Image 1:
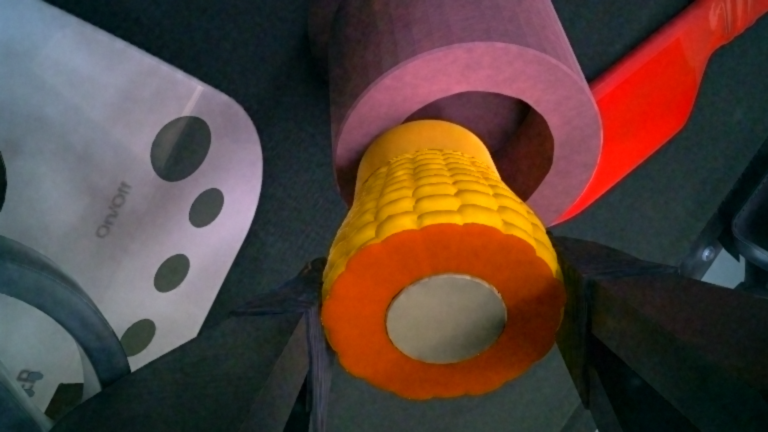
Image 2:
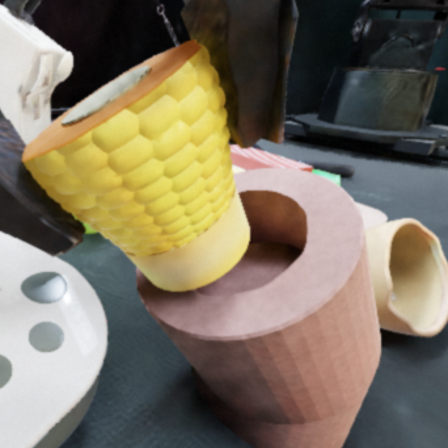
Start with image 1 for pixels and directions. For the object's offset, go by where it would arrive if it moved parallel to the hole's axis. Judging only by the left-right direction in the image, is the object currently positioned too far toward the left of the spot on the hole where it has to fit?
Yes
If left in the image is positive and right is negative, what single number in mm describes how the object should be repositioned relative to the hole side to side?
-8.7 mm
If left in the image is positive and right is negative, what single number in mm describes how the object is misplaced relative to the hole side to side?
+8.7 mm
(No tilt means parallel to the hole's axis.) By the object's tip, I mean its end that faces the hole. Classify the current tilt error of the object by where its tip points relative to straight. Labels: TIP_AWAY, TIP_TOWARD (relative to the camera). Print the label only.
TIP_AWAY
